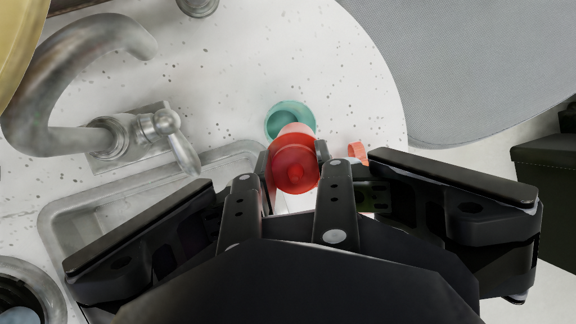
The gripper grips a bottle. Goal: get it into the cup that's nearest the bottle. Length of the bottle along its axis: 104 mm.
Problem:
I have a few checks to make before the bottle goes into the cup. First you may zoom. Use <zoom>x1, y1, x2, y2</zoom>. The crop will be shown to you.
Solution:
<zoom>230, 50, 380, 200</zoom>
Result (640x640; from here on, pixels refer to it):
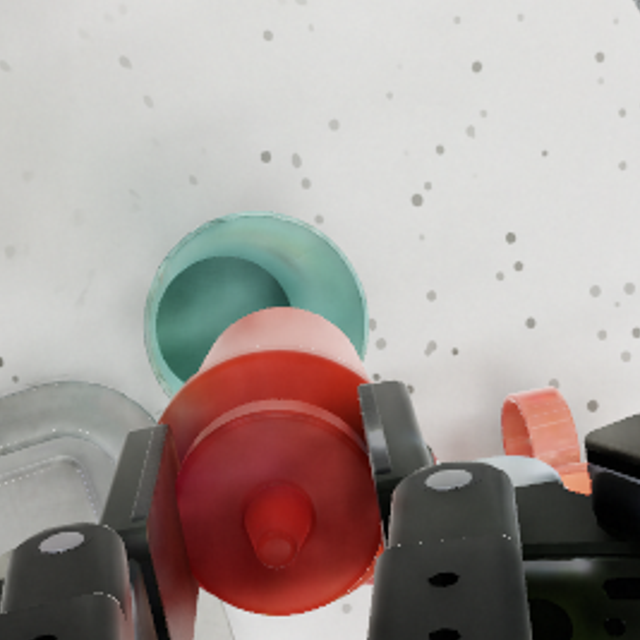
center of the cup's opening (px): [257, 326]
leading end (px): [282, 387]
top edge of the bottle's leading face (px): [282, 306]
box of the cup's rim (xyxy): [149, 216, 364, 434]
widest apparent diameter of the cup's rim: 218 px
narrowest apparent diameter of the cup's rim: 213 px
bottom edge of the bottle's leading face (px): [282, 466]
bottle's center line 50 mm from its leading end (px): [280, 446]
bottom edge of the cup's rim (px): [257, 434]

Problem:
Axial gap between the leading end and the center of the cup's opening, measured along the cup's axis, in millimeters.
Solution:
Can't tell exactly when looking along the axis: roughly 22 to 51 mm. A look from the side would settle it.
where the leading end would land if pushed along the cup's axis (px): [262, 381]
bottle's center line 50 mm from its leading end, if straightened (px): [330, 401]

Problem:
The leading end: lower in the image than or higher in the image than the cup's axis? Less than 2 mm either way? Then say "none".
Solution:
lower

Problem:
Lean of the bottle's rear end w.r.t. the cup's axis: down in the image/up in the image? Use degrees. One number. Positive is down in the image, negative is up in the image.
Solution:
+7.9

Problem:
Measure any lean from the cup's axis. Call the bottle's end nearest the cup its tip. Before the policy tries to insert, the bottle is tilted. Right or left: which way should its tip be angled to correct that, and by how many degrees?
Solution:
Left, 8.8 degrees
